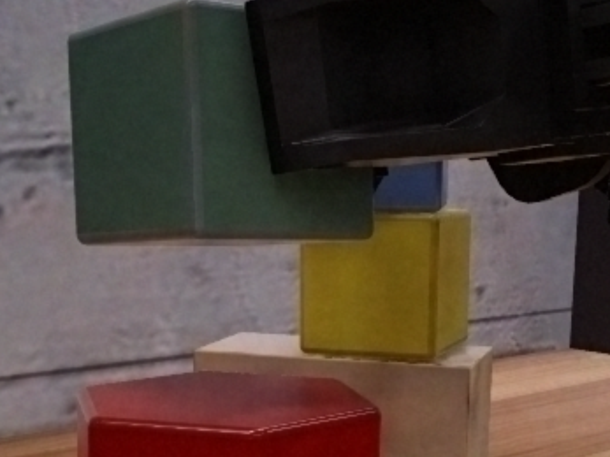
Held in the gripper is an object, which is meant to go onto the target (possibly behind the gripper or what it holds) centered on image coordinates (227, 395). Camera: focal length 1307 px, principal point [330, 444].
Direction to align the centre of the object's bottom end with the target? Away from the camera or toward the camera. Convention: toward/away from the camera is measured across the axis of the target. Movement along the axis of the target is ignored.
toward

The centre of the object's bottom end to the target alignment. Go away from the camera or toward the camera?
toward

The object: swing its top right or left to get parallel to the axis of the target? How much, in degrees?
right, 1°

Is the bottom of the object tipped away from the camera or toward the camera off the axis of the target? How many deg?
toward, 6°

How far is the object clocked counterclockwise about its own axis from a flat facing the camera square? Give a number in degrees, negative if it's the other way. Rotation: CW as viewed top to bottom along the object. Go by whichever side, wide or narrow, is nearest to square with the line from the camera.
35

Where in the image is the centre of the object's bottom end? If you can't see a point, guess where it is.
[223, 243]

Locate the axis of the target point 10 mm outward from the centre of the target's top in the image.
[227, 321]

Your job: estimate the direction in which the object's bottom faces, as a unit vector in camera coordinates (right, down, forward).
[0.01, 0.99, 0.13]

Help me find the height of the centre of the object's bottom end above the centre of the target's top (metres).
0.0198 m

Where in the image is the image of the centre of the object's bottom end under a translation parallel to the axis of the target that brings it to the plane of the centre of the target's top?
[223, 388]

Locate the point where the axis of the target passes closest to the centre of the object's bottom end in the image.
[227, 246]
